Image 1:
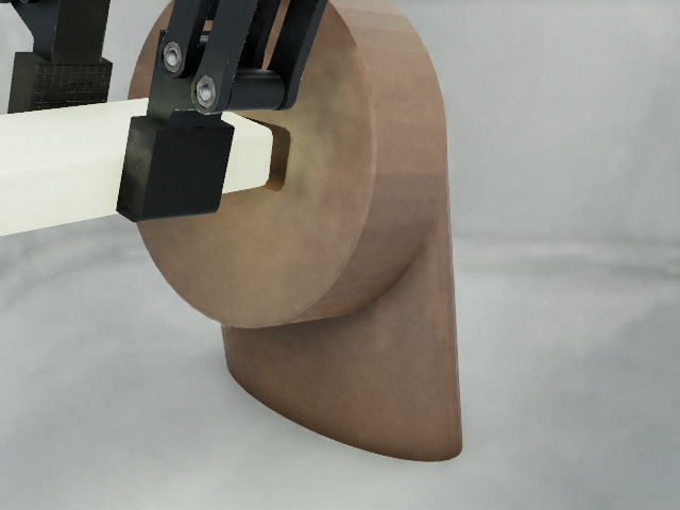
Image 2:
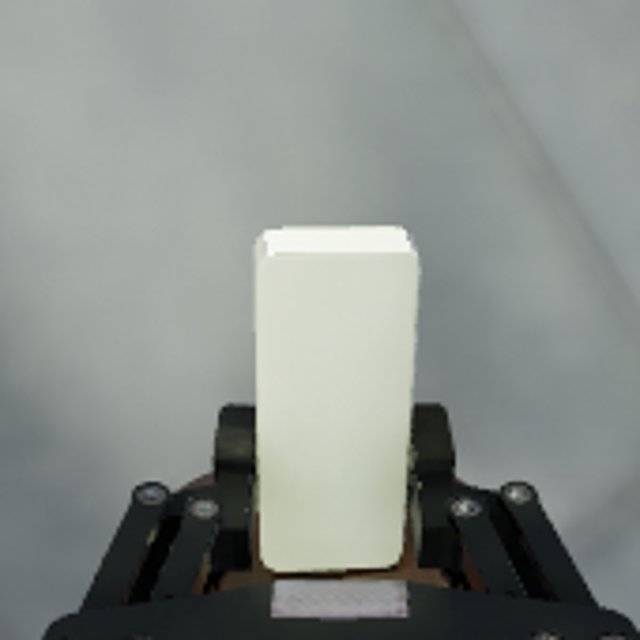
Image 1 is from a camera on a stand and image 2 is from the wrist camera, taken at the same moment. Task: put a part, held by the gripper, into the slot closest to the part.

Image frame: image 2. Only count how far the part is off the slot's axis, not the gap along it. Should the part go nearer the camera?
No

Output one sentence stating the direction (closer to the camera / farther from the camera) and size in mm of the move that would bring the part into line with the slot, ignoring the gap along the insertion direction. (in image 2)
Move it 2.7 mm farther from the camera.

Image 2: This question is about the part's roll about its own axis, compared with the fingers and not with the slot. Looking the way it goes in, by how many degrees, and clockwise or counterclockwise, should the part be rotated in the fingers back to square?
It should be rotated 3.4° clockwise back to square.

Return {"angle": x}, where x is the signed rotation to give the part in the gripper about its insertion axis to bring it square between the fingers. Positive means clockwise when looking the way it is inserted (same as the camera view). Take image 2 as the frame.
{"angle": 3.4}

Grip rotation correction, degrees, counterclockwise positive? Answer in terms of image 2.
-3.4°

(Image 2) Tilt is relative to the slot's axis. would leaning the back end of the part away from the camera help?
no

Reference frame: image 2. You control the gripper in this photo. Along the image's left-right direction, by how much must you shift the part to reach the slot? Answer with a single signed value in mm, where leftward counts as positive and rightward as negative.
-1.8 mm

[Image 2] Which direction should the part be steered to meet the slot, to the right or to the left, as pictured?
It should be steered to the right.

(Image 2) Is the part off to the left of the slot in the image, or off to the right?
It's off to the left.

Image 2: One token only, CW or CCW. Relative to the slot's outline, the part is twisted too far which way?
CW
